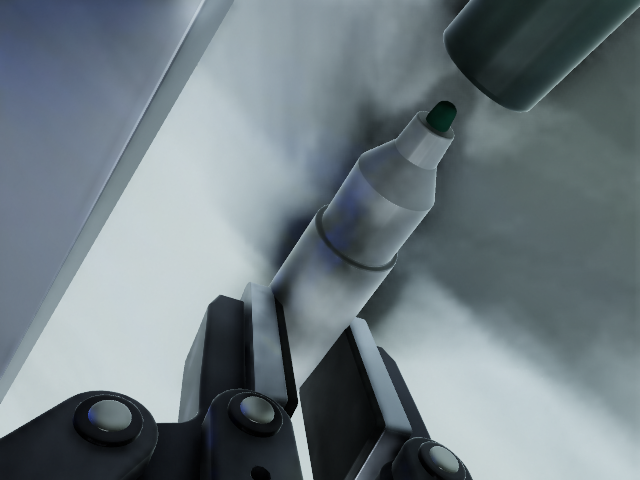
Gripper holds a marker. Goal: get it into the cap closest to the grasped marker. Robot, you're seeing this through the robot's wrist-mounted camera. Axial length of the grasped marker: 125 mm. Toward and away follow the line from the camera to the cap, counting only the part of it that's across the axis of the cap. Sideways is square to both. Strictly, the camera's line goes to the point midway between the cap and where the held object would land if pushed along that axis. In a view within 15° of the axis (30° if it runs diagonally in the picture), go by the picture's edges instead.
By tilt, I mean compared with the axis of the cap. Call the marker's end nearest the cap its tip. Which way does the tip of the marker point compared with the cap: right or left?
Left
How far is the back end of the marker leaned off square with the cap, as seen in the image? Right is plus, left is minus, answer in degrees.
8°
